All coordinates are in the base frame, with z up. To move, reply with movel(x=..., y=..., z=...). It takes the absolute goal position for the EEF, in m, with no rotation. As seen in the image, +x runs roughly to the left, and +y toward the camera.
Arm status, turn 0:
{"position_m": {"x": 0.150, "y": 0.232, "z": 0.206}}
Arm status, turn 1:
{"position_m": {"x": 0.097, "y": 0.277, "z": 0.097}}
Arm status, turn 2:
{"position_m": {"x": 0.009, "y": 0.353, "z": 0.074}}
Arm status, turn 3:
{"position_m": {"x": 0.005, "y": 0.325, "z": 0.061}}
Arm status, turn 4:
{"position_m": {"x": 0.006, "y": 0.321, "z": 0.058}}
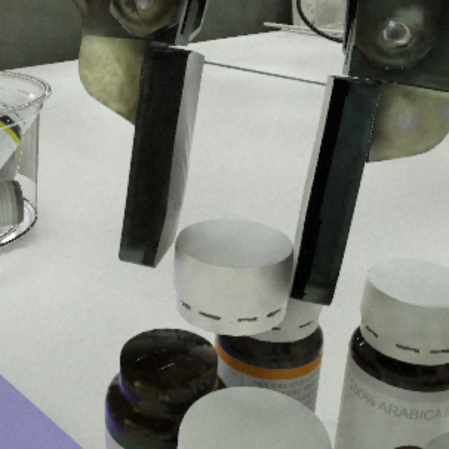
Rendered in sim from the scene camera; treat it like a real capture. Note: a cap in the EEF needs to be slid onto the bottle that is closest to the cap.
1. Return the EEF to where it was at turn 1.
movel(x=0.097, y=0.277, z=0.097)

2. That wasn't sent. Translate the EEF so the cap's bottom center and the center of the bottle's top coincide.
movel(x=0.017, y=0.327, z=0.050)
